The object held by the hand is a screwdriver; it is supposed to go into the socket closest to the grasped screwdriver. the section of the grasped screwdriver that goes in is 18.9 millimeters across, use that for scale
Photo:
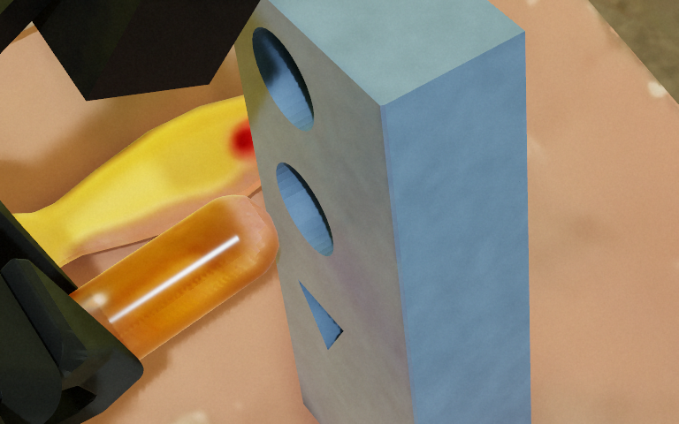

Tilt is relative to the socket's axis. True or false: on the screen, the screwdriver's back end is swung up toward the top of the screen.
False

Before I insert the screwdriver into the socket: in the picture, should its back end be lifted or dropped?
Lifted

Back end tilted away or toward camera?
away

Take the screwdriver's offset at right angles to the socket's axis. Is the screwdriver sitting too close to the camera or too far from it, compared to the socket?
Too close

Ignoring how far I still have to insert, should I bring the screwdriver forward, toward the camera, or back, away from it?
I should bring it back.

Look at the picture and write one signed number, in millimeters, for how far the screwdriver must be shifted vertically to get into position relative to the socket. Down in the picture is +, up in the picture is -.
+2.3 mm

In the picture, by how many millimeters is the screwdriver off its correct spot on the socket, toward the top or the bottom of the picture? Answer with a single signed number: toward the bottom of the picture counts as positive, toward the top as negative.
-2.3 mm
